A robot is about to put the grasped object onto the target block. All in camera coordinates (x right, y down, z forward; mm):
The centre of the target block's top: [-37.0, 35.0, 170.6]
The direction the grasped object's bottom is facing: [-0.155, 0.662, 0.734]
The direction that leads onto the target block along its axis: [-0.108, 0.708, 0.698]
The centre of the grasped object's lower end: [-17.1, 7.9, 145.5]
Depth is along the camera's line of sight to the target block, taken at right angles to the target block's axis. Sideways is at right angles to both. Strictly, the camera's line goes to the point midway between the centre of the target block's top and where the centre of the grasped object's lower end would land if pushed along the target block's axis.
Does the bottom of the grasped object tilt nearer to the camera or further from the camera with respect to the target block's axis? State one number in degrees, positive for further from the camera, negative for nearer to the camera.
+4
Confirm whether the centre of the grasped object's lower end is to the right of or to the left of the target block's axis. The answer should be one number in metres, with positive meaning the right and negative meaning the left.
+0.0158
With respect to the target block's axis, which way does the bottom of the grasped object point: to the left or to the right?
Left
